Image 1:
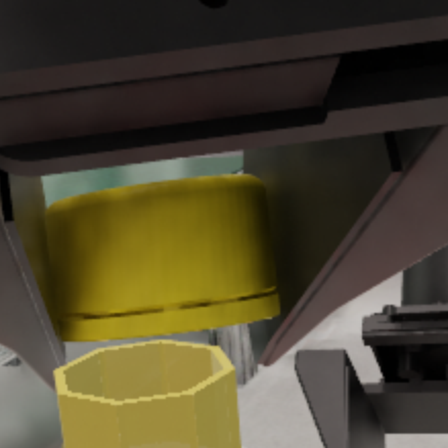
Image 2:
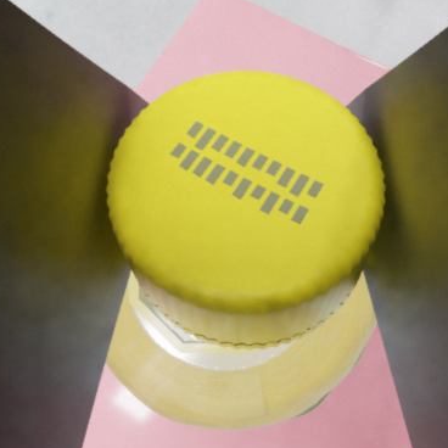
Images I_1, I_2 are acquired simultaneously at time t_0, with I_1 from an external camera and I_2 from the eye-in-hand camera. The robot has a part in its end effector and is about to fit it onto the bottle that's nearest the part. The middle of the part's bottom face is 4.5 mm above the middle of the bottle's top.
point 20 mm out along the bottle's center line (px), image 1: [126, 231]
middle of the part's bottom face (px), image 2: [247, 239]
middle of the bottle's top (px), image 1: [141, 369]
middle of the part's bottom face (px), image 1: [168, 326]
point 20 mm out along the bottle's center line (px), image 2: [201, 254]
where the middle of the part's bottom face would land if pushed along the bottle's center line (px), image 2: [248, 243]
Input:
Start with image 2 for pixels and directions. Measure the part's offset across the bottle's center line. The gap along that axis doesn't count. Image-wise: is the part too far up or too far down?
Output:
Too far up
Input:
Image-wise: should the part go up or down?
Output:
Down
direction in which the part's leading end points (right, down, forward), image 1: [0.13, 0.99, 0.09]
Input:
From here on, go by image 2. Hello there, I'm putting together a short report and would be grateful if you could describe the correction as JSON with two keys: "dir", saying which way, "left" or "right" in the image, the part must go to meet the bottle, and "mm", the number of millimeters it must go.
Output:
{"dir": "left", "mm": 4.7}
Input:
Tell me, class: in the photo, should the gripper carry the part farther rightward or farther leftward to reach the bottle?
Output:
It should carry it farther leftward.
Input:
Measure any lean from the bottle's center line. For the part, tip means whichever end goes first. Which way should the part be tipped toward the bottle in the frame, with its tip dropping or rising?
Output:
rising
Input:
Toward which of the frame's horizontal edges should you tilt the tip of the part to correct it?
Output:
Toward the top edge
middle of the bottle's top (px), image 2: [214, 270]
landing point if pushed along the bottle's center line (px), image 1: [171, 356]
